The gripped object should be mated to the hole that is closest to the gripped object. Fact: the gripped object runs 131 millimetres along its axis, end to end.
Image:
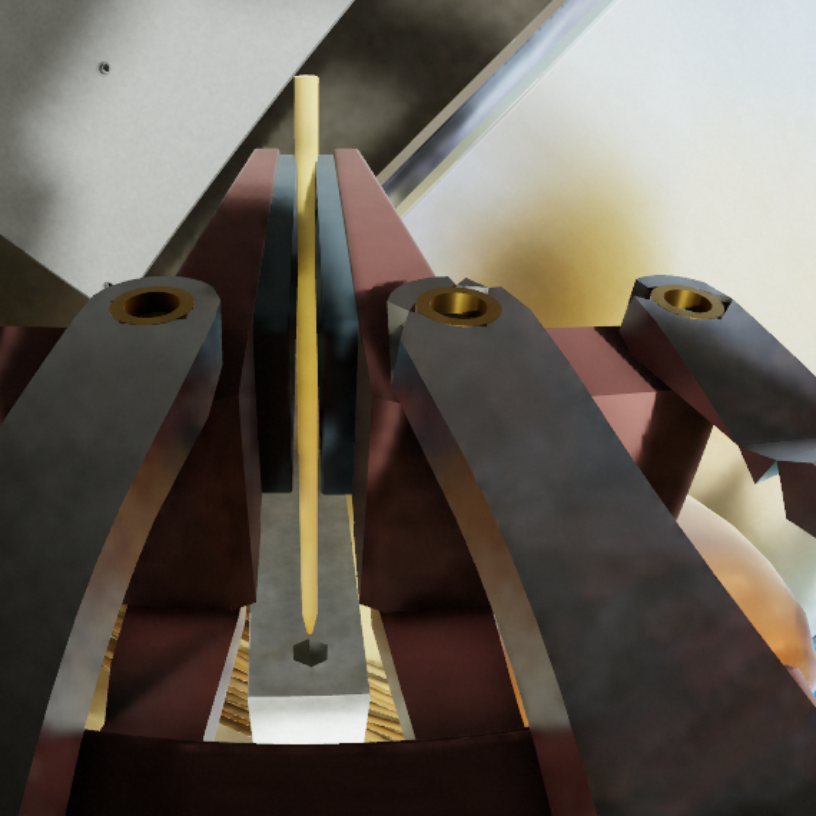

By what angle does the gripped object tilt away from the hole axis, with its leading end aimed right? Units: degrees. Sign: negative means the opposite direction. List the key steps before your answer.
Leading end at (309, 631)
50 mm back along its center line: (308, 489)
If it were straight, that would be at (311, 491)
The difference has a component of 3.0 px left
At about 4.89 px/mm, that's 3.0 / 4.89 = 0.6 mm
Its rear end leans asin(0.6 / 50) = 1° that way, so its leading end points right
So: 1
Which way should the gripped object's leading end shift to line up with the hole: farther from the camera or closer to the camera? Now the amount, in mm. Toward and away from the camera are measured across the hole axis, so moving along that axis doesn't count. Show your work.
Leading end at (309, 631), hole at (310, 652)
Gap along the axis ≈ 2.4 mm
Pushed straight in, it lands at (309, 637)
Its miss has a component of 15.5 px farther from the camera
Scale that way ≈ 3.11 px/mm
Offset = 15.5 / 3.11 = 5.0 mm
So: closer, 5.0 mm
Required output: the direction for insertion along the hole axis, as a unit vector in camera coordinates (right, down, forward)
[-0.02, 0.92, 0.39]
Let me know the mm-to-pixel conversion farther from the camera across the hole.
3.2
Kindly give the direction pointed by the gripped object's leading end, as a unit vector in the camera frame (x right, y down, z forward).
[-0.01, 0.92, 0.38]
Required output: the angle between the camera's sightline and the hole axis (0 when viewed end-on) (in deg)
34 degrees
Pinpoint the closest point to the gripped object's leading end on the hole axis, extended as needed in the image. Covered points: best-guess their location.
(310, 647)
